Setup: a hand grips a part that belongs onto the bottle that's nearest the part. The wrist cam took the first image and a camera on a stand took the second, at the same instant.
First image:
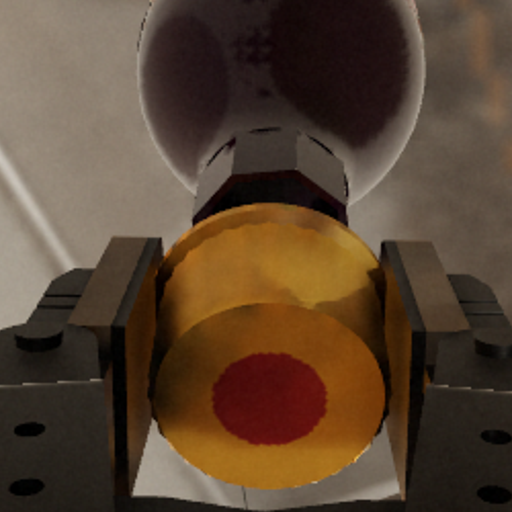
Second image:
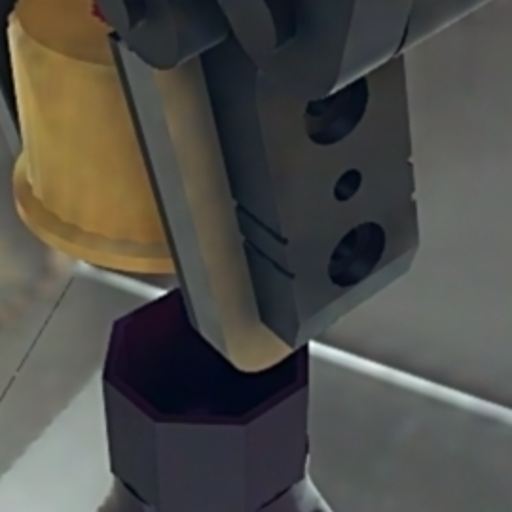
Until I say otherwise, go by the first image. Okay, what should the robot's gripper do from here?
Shift the part 0.37 cm away from the viewer. Then guide it straight on.
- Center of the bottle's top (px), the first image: (272, 240)
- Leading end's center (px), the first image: (270, 309)
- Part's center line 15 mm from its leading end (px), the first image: (269, 375)
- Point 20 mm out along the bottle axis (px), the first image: (268, 309)
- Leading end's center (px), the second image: (173, 180)
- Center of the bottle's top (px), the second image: (207, 351)
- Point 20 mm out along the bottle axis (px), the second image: (204, 216)
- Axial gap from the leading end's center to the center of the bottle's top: 2.59 cm
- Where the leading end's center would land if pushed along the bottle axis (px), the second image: (180, 362)
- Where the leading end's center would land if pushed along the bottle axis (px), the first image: (274, 220)
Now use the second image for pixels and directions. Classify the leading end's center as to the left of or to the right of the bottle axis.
Left
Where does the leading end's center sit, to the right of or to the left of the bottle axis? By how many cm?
Left, 0.33 cm
